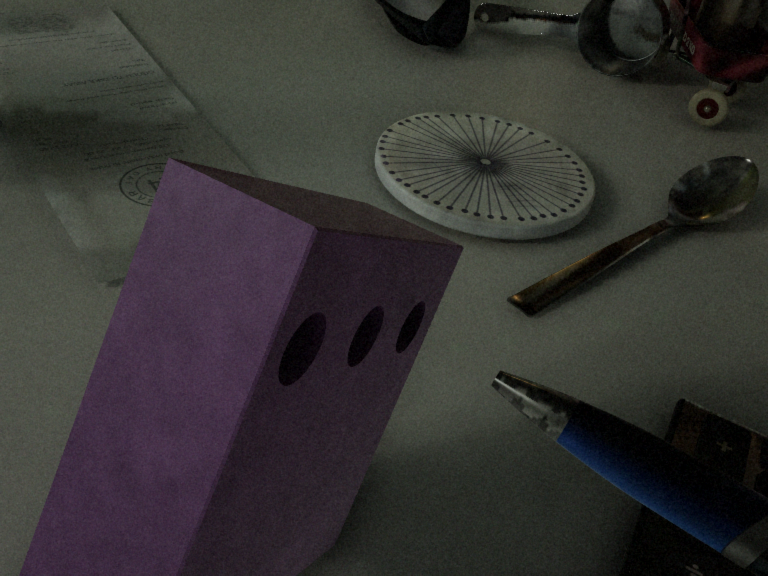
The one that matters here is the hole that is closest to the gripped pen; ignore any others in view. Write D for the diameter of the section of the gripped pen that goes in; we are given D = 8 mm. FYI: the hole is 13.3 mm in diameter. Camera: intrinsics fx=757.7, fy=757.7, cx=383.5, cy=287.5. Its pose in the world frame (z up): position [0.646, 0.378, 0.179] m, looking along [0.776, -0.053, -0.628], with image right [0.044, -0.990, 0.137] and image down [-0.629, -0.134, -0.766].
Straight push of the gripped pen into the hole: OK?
No. Tilt the gripped pen's rear end 4° up in the image and 4° closer to the camera, pivoting on its leading end. Move the gripped pen 4.1 mm down in the image and 4.7 mm farther from the camera. Then slide it straight in.
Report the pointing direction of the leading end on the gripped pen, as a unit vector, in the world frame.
[0.47, 0.88, 0.09]
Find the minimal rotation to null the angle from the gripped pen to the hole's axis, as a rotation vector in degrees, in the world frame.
[-5, 3, 0]
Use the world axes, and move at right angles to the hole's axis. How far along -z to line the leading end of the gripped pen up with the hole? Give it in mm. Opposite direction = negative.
6.2
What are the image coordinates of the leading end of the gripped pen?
(496, 378)
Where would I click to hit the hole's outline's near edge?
(356, 331)
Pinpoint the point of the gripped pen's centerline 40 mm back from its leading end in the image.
(706, 502)
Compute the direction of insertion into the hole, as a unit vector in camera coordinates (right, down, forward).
[-0.85, -0.42, 0.32]
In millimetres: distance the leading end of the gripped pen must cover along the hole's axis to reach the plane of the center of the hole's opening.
27.0 mm
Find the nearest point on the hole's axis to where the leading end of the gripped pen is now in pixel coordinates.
(489, 399)
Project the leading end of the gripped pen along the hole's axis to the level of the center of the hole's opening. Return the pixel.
(368, 314)
